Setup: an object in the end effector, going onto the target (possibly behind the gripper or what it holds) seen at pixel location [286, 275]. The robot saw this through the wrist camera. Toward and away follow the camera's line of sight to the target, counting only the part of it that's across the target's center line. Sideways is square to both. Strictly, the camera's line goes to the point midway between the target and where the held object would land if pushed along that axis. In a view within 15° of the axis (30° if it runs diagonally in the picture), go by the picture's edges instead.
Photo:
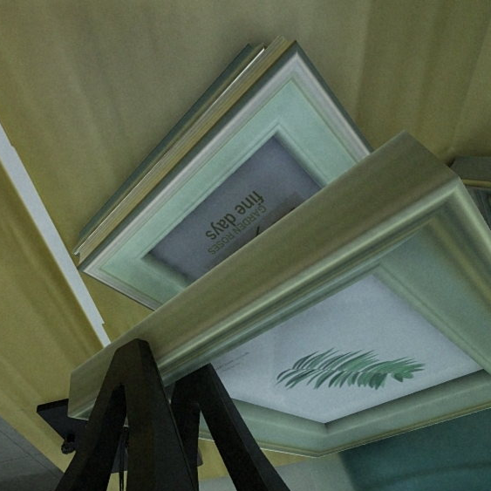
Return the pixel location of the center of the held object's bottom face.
(328, 357)
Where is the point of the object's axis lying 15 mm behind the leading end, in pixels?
(342, 388)
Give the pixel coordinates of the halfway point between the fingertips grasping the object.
(165, 355)
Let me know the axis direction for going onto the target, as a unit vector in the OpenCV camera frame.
[-0.09, -0.62, 0.78]
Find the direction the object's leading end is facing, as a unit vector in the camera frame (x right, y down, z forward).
[-0.09, -0.73, 0.68]
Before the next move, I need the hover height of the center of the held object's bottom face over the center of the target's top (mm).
52 mm
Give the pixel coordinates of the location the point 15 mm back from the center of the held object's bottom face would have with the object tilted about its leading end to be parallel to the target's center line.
(344, 386)
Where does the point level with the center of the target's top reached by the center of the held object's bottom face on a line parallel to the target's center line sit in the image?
(286, 282)
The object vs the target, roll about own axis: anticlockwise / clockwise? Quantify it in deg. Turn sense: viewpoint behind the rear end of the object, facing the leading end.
anticlockwise, 2.2°
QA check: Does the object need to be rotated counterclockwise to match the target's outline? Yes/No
No
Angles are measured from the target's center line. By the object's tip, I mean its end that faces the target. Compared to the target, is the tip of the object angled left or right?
Right.
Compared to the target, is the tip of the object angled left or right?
Right.
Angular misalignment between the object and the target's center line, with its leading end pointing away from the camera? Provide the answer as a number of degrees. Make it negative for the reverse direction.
-7.2
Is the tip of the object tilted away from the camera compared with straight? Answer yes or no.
no
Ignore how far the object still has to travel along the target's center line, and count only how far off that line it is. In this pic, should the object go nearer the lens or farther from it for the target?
Nearer
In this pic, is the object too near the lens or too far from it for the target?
Too far
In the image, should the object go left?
No
